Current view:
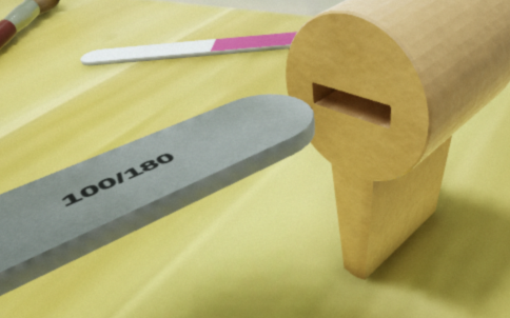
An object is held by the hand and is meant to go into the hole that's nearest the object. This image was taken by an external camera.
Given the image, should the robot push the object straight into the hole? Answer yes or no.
No. Tilt the object's rear end 7.3° down in the image and 5.8° closer to the camera, pivoting on its leading end. Move the object 4.5 mm down in the image and 6.6 mm farther from the camera. Then guide it straight in.
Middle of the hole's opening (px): (349, 104)
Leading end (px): (303, 108)
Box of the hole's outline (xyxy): [312, 82, 391, 129]
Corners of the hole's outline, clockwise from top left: (312, 82), (391, 105), (390, 129), (313, 103)
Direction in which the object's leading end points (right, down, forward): [0.81, -0.44, 0.39]
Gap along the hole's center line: 16.8 mm
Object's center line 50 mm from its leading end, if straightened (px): (61, 259)
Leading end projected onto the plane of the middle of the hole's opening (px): (357, 73)
